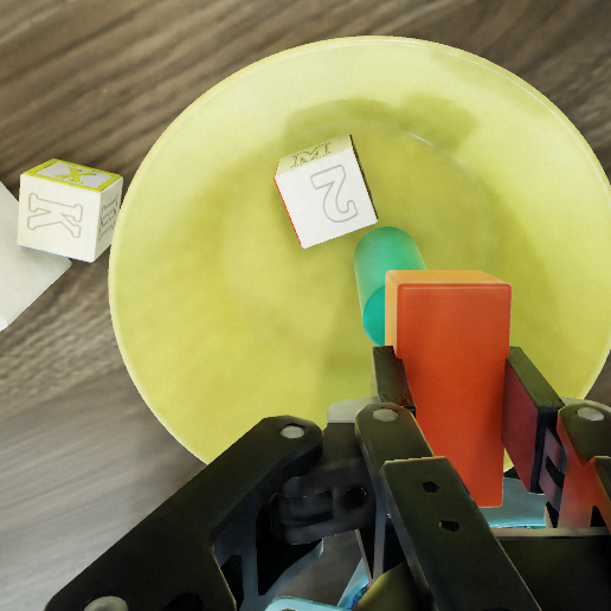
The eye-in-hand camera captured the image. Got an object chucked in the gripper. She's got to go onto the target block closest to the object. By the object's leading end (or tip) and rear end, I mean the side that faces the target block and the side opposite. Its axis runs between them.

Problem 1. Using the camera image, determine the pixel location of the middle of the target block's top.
(403, 318)

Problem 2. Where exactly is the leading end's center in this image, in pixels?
(431, 368)

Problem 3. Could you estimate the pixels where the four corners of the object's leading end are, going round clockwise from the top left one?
(385, 269), (482, 269), (475, 461), (382, 461)

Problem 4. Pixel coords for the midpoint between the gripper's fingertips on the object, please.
(441, 381)

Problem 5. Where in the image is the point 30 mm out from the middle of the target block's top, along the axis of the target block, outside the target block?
(415, 361)

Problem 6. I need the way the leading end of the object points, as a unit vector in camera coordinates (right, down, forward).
[-0.02, -0.15, 0.99]

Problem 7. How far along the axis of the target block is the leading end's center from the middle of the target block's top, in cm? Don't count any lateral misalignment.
3.1 cm

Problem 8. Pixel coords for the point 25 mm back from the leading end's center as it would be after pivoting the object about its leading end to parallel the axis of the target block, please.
(447, 415)

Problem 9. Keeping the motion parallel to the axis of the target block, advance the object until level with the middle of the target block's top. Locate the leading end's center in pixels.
(416, 322)

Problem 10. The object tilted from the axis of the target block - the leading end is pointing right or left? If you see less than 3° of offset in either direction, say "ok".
left

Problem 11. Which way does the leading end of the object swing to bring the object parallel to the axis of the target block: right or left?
right

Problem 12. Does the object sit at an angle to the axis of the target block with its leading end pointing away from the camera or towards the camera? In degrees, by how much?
away, 14°

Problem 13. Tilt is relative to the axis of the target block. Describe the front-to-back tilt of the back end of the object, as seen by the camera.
Leaning toward the camera

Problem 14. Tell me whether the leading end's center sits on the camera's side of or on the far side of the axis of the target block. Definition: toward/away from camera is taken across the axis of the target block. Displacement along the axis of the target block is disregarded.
far side

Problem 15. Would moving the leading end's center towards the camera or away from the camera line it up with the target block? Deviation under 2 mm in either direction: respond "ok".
towards

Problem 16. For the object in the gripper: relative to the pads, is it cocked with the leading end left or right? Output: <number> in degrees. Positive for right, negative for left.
0

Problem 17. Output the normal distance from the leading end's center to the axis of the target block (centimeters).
0.5 cm
